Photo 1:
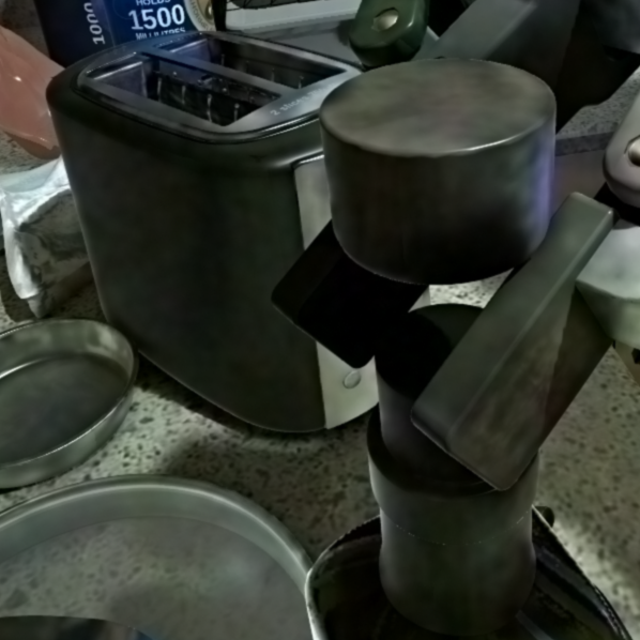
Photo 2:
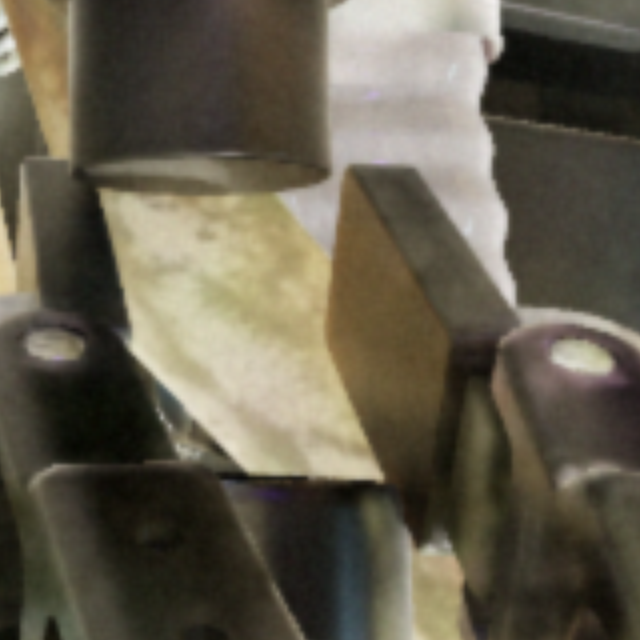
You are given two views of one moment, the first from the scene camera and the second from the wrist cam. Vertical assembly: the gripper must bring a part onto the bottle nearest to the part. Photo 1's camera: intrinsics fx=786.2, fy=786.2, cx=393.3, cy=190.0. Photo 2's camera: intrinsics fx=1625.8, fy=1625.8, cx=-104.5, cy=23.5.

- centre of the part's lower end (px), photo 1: (441, 224)
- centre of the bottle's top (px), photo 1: (449, 348)
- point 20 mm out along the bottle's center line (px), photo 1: (446, 245)
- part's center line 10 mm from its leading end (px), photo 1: (438, 161)
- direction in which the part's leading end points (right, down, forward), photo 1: [0.07, 0.87, 0.49]
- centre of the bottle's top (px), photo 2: (199, 178)
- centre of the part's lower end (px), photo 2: (238, 476)
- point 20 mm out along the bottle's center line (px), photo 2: (203, 394)
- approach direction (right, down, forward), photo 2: [0.03, -0.97, 0.24]
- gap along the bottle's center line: 27 mm
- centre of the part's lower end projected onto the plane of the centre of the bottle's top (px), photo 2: (231, 185)
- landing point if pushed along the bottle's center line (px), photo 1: (447, 371)

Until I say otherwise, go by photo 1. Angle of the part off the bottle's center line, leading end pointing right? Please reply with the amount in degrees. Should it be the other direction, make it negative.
1

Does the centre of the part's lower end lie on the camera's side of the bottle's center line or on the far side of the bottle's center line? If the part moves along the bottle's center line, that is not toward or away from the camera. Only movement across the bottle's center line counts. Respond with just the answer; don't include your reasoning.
camera's side

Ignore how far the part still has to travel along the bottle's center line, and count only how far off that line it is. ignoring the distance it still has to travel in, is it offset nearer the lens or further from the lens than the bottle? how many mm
nearer the lens, 5 mm

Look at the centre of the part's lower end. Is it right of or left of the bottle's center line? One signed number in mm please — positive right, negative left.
0

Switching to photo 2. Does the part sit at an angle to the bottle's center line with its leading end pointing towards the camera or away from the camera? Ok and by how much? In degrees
0°

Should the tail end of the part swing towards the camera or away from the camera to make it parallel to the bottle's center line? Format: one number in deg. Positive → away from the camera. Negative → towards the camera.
0

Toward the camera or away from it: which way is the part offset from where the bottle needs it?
Away

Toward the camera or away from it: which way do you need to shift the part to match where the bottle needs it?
Toward
